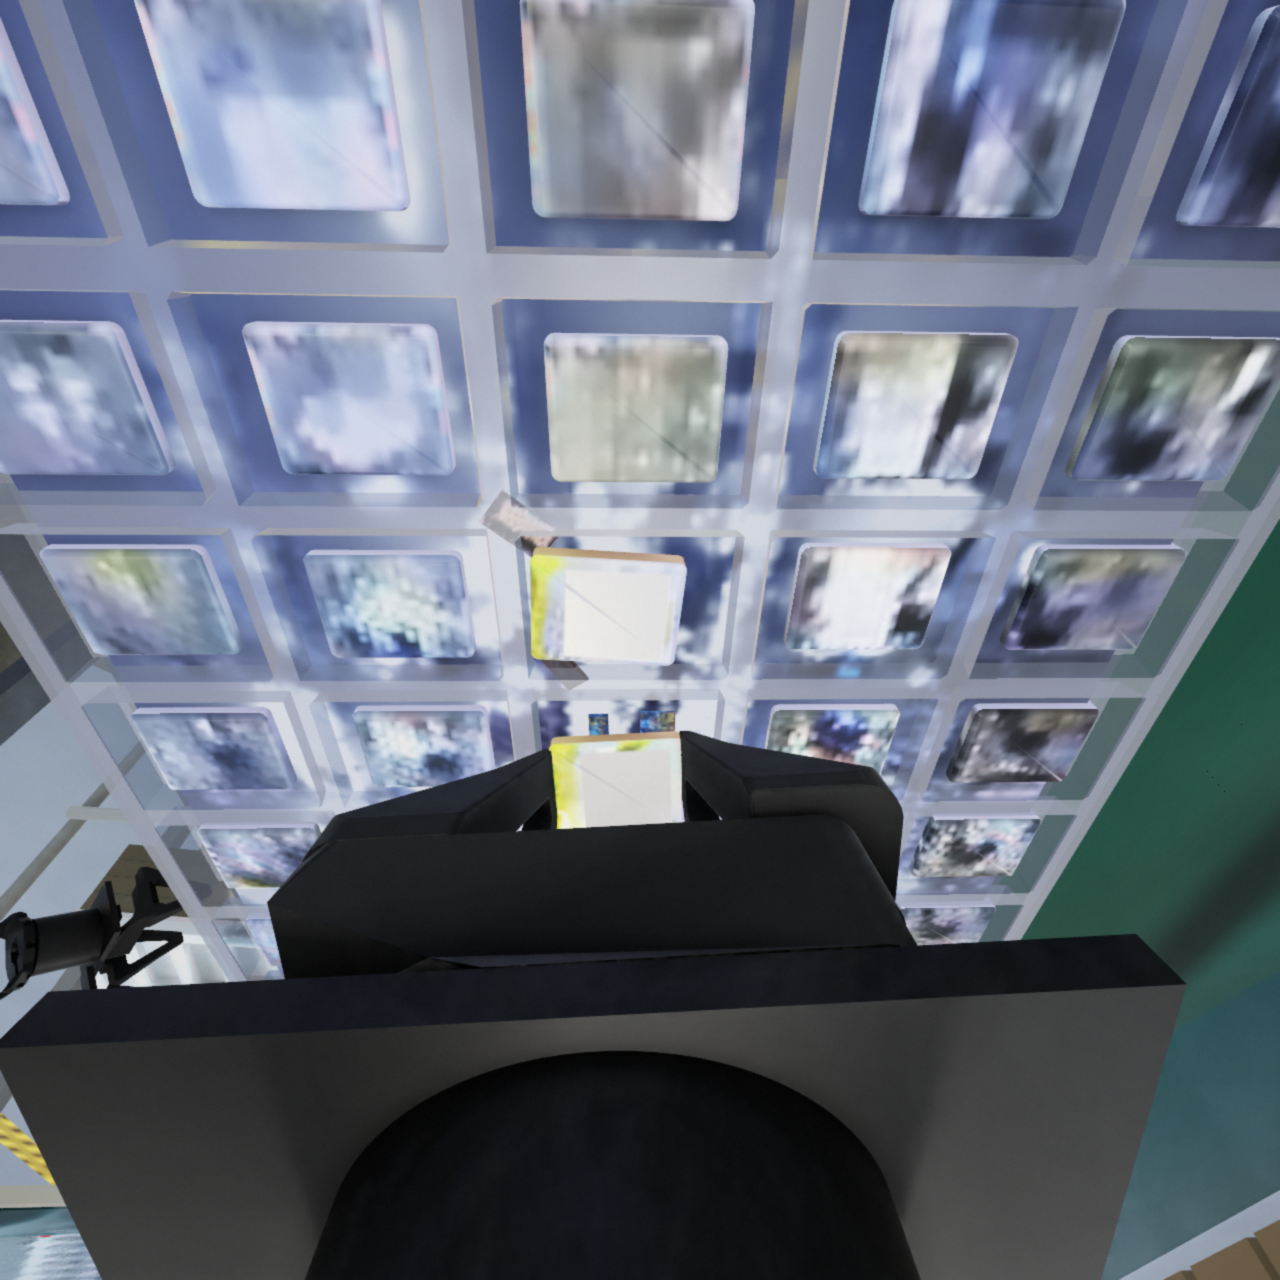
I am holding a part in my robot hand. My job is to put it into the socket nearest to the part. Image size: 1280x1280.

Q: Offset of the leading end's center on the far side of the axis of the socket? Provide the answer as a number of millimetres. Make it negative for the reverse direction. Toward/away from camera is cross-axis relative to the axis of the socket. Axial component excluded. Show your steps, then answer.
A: Leading end at x=618, y=779, socket at x=627, y=755
Gap along the axis ≈ 4.3 mm
Pushed straight in, it lands at x=618, y=767
Its miss has a component of 11.1 px to the far side
Scale that way ≈ 2.82 px/mm
Offset = 11.1 / 2.82 = 3.9 mm
So: 3.9
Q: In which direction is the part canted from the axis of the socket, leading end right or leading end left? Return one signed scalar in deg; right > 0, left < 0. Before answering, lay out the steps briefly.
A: Leading end at x=618, y=779
10 mm back along its center line: x=618, y=801
If it were straight, that would be at x=618, y=810
The difference has a component of 0.1 px right
At about 4.2 px/mm, that's 0.1 / 4.2 = 0.0 mm
Its back end leans asin(0.0 / 10) = 0° that way
So: 0
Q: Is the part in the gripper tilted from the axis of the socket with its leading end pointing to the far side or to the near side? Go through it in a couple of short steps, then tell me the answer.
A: If it were straight, the part would be seen about 46° from end-on
It's seen about 31° from end-on
Its back end leans 46 - 31 = 15° to the near side, so its leading end points to the far side
So: far side
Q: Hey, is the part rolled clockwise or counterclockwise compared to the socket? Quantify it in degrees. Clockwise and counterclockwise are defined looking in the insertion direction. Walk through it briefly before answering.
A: Across its leading end, its midline runs from x=554, y=782 to x=682, y=776
Matched to the socket, that would run from x=554, y=780 to x=682, y=779
So it's rolled about 3° counterclockwise
So: counterclockwise, 3°
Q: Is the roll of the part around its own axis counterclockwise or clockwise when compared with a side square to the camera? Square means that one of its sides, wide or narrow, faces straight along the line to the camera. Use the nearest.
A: counterclockwise
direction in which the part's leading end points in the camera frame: [-0.03, -0.32, 0.95]
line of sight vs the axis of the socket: 44°
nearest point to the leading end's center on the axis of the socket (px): x=628, y=768
